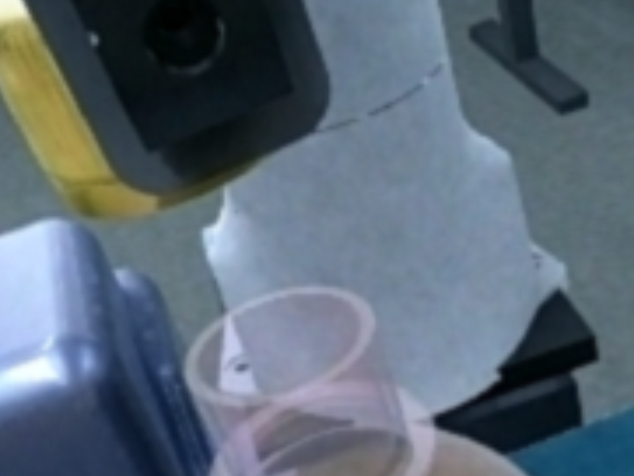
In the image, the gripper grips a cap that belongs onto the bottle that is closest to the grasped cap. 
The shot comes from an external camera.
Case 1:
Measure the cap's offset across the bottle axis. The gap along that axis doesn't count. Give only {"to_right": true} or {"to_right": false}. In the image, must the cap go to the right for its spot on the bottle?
{"to_right": true}
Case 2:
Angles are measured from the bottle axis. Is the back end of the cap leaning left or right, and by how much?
Left, 4°
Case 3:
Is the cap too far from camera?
Yes
